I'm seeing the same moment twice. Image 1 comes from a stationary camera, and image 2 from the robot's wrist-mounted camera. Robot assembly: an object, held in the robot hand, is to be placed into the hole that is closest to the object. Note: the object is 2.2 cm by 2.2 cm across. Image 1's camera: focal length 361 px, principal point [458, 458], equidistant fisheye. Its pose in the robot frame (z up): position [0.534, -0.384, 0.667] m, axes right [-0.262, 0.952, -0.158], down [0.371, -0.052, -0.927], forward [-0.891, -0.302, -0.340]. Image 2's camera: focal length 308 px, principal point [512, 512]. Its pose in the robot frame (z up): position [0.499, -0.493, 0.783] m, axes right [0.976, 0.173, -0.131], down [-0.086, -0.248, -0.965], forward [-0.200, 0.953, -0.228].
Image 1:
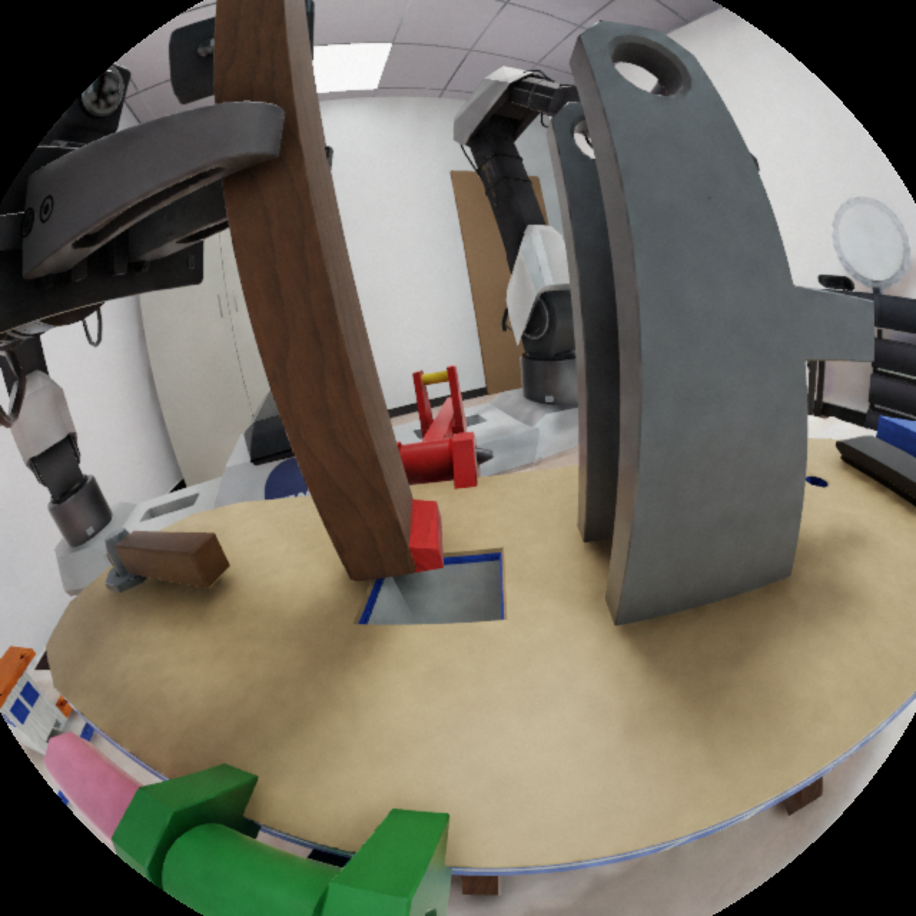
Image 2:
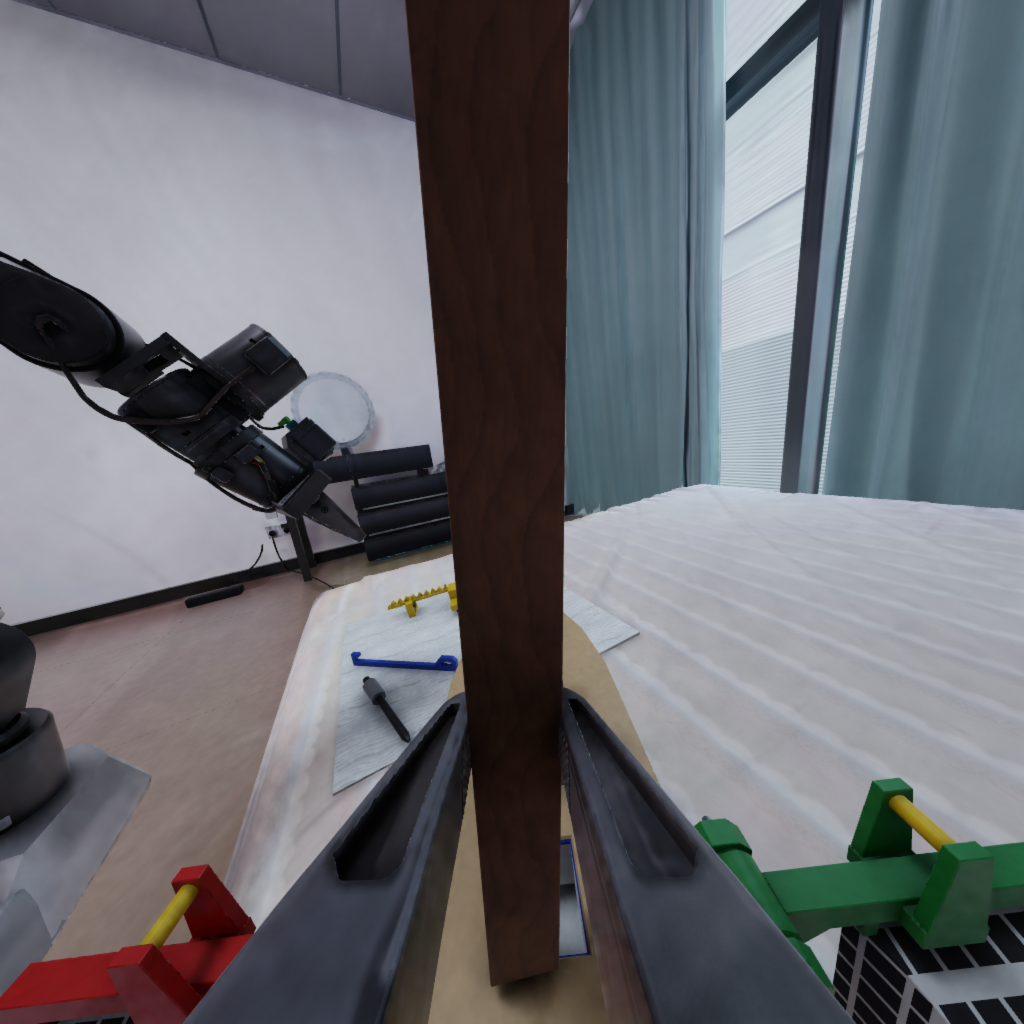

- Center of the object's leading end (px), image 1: [400, 549]
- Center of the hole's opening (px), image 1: [434, 584]
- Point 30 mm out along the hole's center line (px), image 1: [404, 461]
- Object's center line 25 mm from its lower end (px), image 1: [370, 461]
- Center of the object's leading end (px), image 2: [519, 927]
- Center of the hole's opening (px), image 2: [548, 891]
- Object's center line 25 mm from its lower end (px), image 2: [517, 880]
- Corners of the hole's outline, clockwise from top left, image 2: [515, 842], [571, 835], [590, 954], [518, 962]
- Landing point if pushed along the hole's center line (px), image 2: [520, 933]
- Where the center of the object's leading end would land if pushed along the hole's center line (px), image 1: [403, 559]
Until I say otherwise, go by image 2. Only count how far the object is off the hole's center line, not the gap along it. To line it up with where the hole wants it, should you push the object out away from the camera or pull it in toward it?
Push out
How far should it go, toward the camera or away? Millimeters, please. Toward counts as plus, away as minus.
-8 mm
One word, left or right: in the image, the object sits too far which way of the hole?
left
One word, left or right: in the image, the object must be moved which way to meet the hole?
right
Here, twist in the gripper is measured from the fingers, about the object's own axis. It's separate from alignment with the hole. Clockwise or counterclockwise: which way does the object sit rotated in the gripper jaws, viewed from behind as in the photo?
Counterclockwise
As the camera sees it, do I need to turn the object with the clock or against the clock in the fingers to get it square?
with
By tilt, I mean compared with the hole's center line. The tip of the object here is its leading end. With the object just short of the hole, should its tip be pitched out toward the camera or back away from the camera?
Out toward the camera
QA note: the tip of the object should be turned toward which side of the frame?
Right
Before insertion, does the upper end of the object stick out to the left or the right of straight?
right
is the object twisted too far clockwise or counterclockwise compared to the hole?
counterclockwise
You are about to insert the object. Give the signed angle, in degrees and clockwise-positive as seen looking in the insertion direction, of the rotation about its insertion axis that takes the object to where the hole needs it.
+7°
